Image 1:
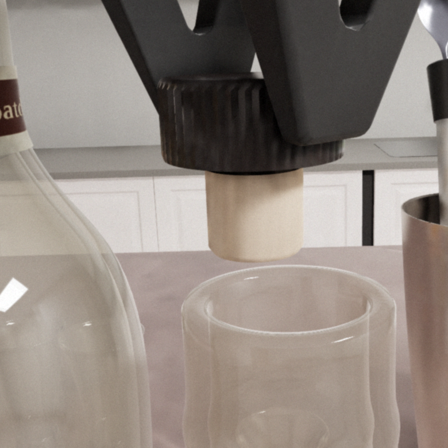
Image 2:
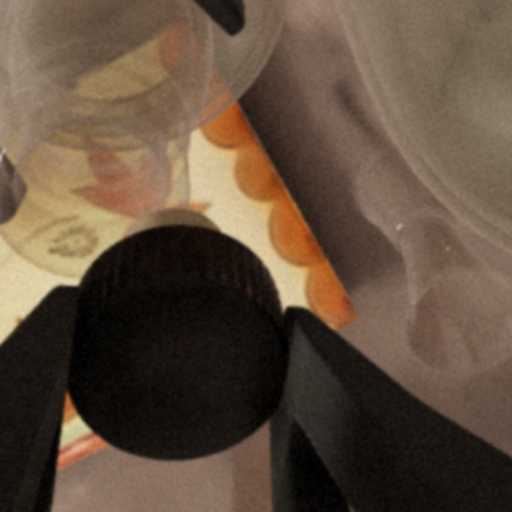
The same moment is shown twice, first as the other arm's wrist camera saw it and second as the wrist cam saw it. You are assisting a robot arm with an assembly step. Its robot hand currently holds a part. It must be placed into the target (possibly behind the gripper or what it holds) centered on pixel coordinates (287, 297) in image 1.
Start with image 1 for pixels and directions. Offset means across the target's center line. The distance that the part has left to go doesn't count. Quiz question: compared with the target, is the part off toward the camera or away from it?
Away from it
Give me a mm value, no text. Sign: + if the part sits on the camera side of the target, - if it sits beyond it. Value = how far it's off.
-13.9
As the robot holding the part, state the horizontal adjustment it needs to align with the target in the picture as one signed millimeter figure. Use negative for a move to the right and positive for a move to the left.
-4.5 mm
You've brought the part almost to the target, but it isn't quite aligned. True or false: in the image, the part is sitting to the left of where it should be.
True
